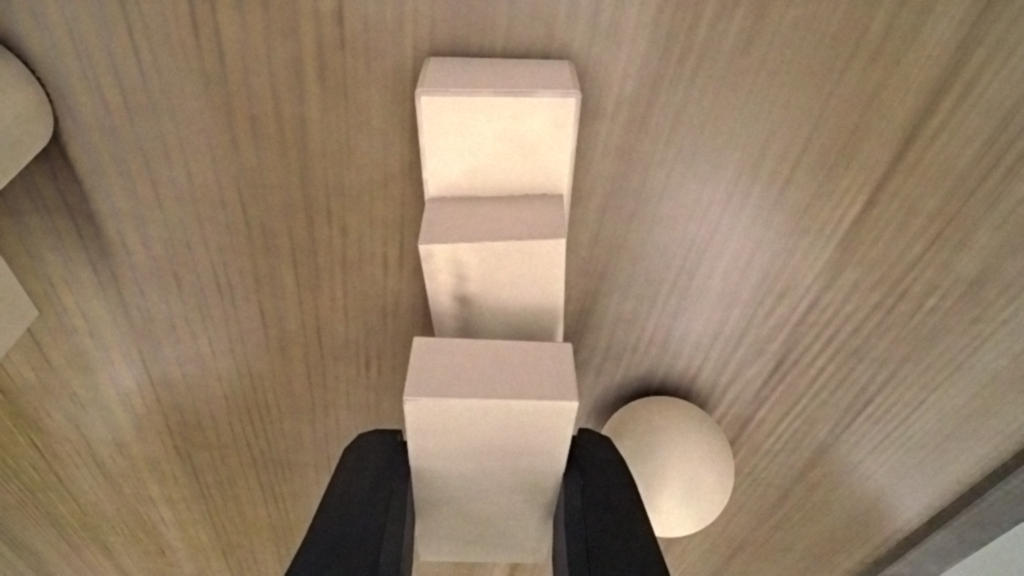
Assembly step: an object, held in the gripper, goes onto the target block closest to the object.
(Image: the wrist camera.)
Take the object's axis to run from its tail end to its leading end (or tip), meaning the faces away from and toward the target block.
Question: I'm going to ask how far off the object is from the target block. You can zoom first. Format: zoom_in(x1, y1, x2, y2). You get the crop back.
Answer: zoom_in(230, 140, 640, 550)
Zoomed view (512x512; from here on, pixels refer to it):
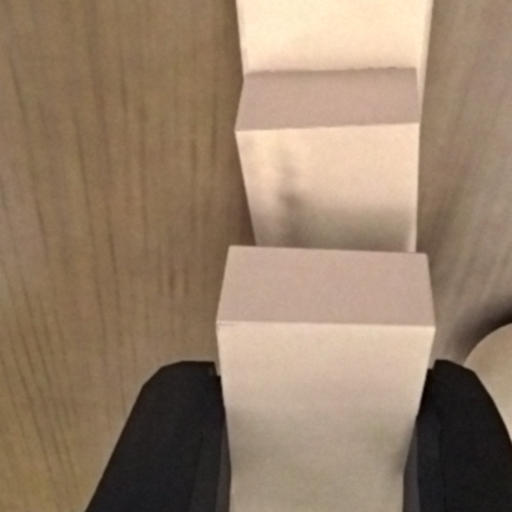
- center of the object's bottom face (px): [322, 369]
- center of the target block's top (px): [336, 258]
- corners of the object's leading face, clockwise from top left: [228, 244], [427, 250], [390, 459], [243, 457]
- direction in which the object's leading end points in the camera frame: [-0.01, -0.66, 0.75]
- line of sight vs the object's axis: 55 degrees
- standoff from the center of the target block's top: 14 mm
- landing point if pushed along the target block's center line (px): [322, 305]
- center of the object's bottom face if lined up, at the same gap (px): [337, 323]
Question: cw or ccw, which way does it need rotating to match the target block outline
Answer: ccw
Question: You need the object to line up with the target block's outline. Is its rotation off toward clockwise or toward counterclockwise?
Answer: It's off toward clockwise.
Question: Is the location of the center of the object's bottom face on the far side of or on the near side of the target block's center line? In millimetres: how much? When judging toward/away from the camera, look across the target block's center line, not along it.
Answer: far side, 13 mm
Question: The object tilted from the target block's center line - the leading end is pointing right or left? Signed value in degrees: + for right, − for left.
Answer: 1
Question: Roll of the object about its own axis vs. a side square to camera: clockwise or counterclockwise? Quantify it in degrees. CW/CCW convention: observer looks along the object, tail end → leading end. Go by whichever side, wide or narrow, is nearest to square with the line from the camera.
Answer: clockwise, 1 degree
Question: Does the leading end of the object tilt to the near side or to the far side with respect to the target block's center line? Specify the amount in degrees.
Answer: far side, 2 degrees
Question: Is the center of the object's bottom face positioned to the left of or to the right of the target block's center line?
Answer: left
